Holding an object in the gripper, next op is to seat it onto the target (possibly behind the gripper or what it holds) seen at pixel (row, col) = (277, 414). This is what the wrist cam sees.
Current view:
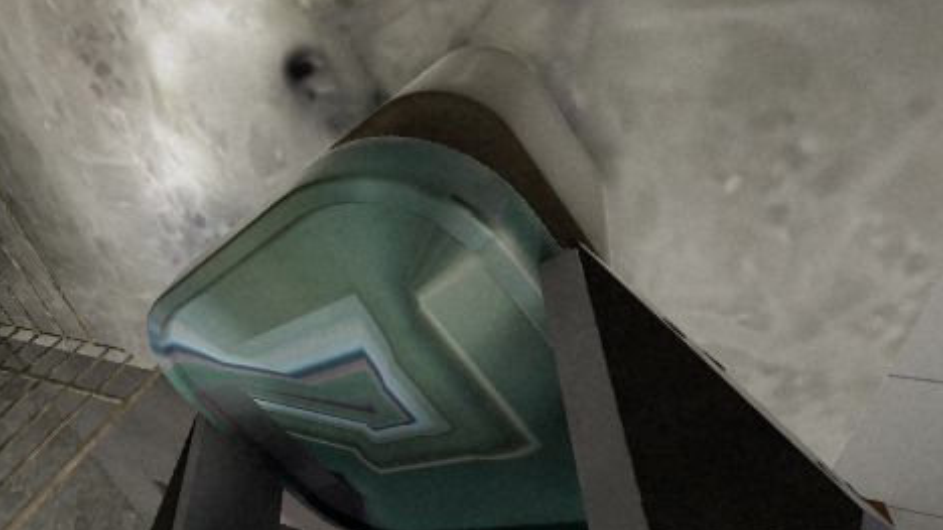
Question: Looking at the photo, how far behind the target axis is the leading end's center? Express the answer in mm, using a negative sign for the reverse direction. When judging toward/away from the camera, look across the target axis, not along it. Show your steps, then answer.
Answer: Leading end at (389, 372), target at (414, 277)
Gap along the axis ≈ 39.3 mm
Pushed straight on, it lands at (434, 273)
Its miss has a component of 11.8 px toward the viewer
Scale that way ≈ 2.58 px/mm
Offset = 11.8 / 2.58 = 4.6 mm
Final answer: -4.6
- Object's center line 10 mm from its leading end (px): (374, 406)
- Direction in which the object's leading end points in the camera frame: [0.36, -0.56, 0.75]
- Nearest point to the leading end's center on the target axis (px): (366, 374)
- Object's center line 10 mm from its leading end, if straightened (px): (374, 406)
